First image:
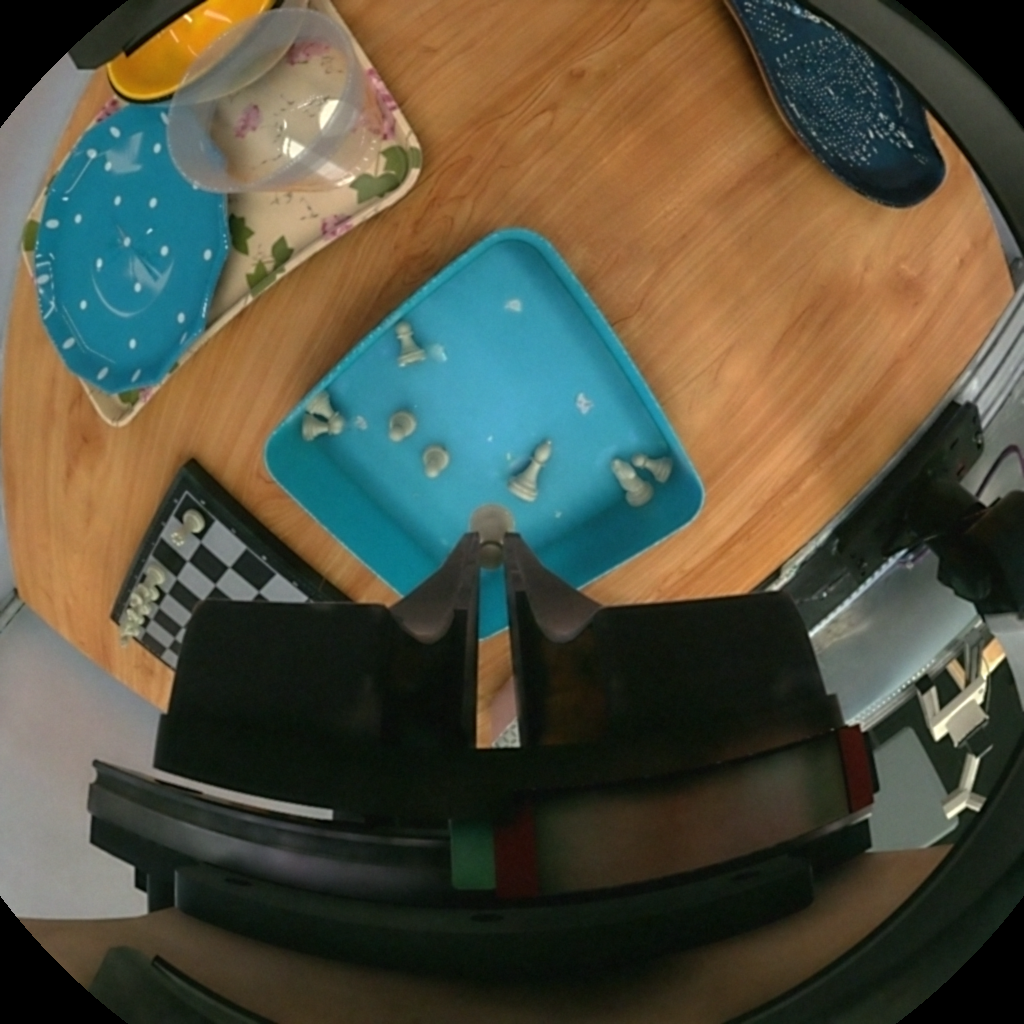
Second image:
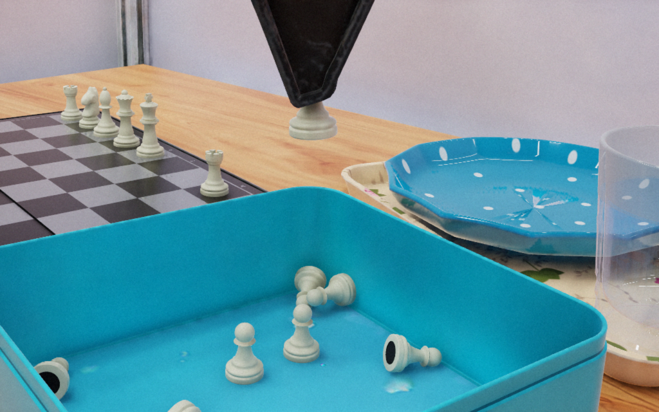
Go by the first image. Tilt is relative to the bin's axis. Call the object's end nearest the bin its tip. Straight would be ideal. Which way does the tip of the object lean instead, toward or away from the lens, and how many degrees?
Toward the lens, 3°

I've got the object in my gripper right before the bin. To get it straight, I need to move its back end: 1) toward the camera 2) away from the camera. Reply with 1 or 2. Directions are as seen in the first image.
1

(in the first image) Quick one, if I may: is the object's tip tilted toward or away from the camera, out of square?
Toward

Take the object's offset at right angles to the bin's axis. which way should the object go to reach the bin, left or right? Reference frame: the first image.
left

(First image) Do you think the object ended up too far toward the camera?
Yes

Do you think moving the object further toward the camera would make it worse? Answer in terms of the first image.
Yes
